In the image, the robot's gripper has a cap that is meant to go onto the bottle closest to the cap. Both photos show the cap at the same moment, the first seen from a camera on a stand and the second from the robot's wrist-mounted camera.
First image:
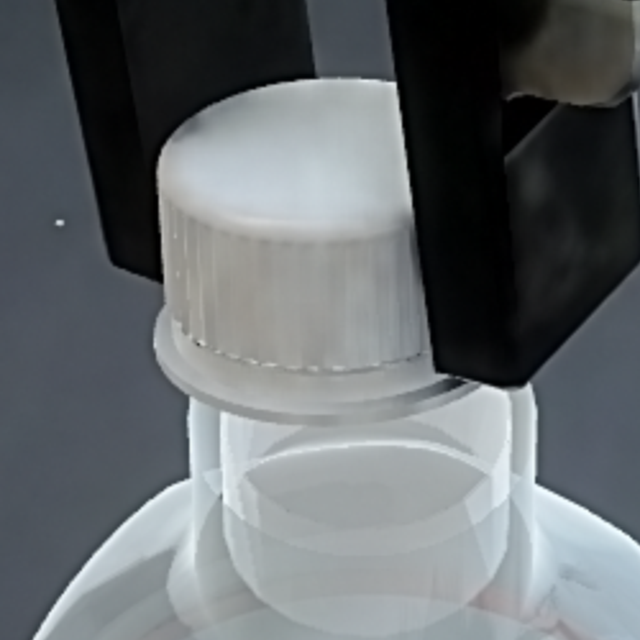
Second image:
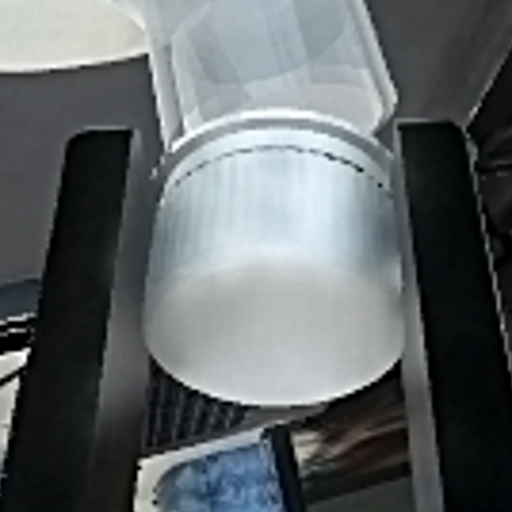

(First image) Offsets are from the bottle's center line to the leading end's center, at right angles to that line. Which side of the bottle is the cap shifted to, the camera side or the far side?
The far side, 2 mm.

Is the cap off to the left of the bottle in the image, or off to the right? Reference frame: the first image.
It's off to the left.

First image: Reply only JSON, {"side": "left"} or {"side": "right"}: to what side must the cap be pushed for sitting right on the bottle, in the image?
{"side": "right"}

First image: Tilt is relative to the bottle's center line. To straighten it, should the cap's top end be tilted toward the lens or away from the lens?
Toward the lens, 22 degrees.

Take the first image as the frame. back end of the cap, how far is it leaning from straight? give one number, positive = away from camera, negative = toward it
+22°

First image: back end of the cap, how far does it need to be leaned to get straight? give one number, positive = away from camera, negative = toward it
-22°

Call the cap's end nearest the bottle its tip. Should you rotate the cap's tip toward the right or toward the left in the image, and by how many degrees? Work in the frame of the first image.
Toward the left, 2°

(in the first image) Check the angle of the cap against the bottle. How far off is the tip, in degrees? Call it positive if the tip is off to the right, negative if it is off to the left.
+2°

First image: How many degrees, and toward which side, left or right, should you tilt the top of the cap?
2 degrees, right
